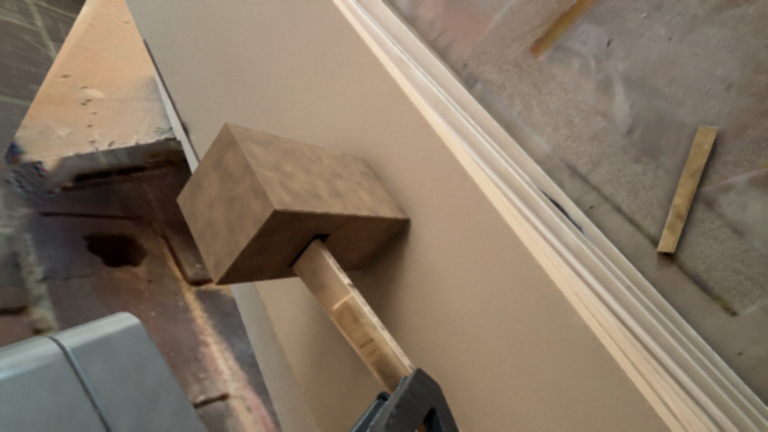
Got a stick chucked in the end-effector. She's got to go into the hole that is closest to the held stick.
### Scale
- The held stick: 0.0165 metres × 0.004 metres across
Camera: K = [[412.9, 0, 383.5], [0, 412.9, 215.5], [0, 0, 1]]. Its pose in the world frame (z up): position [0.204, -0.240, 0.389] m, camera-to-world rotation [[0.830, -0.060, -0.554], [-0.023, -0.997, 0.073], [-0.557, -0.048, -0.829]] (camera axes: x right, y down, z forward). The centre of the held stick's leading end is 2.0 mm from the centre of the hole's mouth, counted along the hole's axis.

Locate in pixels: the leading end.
[304, 251]

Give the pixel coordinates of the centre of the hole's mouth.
[308, 250]

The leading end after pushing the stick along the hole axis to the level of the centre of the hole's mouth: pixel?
[302, 247]

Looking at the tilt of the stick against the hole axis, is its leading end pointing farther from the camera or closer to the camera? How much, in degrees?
Closer, 13 degrees

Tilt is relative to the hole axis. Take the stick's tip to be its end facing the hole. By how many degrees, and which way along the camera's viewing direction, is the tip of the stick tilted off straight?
13° toward the camera

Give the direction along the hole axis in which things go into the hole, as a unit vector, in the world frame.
[-0.62, 0.79, 0.00]

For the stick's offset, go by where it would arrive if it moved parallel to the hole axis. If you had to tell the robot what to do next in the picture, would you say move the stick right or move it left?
I'd say move it right.

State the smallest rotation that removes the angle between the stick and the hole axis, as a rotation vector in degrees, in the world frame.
[-12, -9, 2]

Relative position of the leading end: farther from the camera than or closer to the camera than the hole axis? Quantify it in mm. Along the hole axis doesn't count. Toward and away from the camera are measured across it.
Closer, 6.1 mm

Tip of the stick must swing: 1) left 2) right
2

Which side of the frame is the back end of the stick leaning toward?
Right
